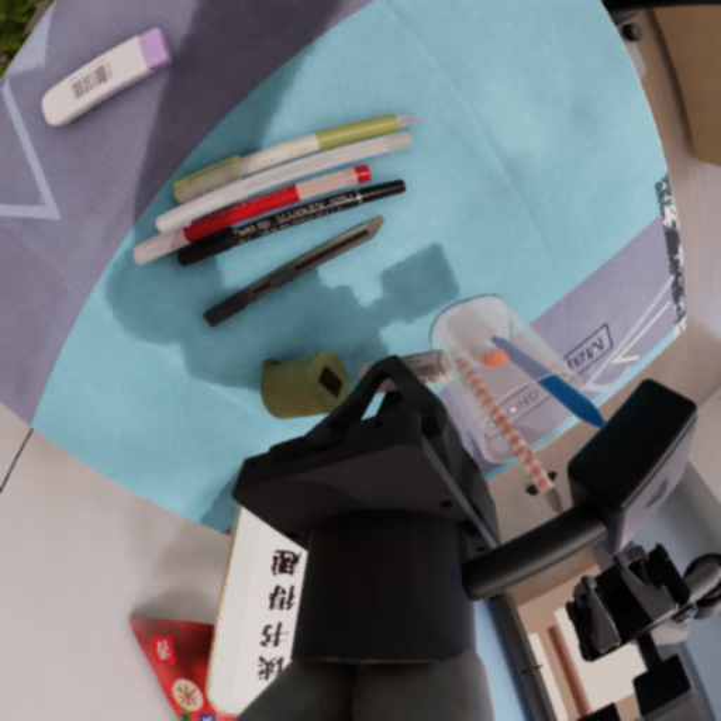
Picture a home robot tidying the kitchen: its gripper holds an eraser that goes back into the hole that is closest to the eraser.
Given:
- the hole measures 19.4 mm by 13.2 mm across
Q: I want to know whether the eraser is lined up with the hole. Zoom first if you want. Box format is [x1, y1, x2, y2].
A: [260, 280, 490, 510]
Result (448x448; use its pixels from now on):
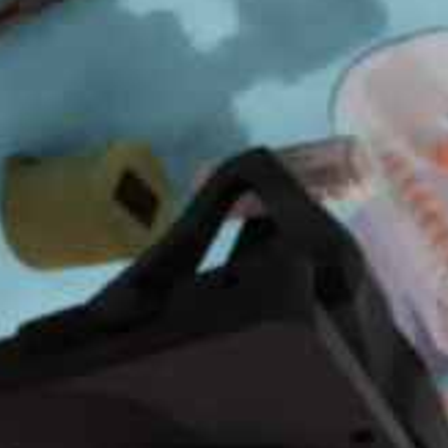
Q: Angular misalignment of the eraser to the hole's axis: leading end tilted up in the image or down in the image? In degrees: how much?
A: 1° up
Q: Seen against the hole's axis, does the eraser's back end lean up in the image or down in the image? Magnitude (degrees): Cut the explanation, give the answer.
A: 1° down
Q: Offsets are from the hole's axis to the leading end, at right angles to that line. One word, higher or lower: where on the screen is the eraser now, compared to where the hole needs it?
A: lower
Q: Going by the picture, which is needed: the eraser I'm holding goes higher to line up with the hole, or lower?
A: higher
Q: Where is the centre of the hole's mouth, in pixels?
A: (137, 198)
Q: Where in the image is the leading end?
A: (205, 194)
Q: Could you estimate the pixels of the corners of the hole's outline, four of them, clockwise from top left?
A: (125, 164), (161, 200), (149, 232), (112, 197)
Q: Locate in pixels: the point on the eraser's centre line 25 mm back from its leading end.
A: (278, 181)
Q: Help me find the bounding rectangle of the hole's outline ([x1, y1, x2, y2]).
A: [112, 164, 161, 232]
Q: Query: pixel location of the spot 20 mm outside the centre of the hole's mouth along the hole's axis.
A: (187, 188)
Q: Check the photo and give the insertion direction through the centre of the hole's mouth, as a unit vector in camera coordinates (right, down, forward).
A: [-0.79, 0.19, 0.58]
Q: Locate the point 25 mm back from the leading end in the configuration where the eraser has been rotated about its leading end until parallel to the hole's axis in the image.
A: (277, 180)
